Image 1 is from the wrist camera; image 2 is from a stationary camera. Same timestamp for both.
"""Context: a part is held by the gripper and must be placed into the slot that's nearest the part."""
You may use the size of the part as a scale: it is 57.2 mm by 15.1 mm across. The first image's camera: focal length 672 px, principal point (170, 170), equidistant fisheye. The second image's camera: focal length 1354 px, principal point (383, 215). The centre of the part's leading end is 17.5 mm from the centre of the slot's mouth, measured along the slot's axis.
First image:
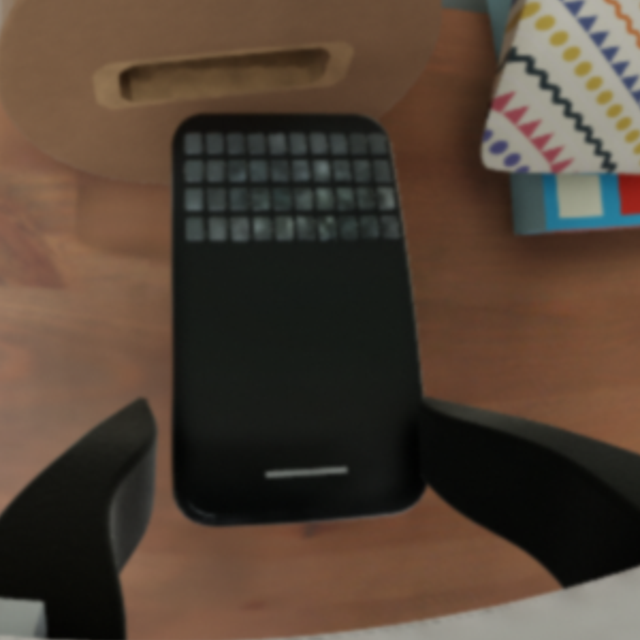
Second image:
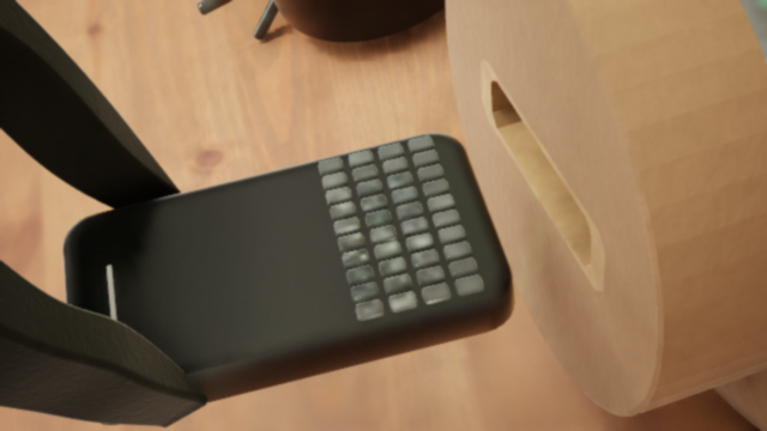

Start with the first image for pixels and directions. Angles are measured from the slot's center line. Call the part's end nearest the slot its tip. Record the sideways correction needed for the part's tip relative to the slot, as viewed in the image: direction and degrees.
Left, 7.9°
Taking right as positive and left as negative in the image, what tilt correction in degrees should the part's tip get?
-7.9°
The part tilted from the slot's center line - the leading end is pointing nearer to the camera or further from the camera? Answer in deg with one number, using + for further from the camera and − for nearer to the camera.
-0.9
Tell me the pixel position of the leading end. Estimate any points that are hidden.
(279, 121)
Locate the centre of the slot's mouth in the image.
(225, 74)
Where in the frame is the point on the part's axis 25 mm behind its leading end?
(286, 208)
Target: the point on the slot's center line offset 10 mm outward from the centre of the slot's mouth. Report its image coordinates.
(232, 104)
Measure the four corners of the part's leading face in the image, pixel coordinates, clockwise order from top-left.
(186, 109), (373, 110), (362, 133), (185, 132)
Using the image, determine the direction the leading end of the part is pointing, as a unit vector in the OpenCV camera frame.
[0.00, -0.89, 0.45]
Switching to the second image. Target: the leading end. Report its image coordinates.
(489, 219)
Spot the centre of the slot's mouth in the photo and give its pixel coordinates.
(538, 169)
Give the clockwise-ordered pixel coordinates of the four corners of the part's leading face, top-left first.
(461, 132), (516, 278), (519, 313), (465, 168)
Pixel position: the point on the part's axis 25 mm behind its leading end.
(386, 245)
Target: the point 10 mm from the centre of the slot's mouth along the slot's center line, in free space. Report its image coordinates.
(500, 181)
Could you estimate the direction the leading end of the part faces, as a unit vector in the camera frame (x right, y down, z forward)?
[0.97, -0.24, 0.05]
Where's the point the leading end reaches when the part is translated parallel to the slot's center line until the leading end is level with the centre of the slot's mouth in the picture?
(557, 198)
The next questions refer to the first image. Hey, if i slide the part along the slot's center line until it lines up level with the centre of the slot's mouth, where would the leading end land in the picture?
(265, 69)
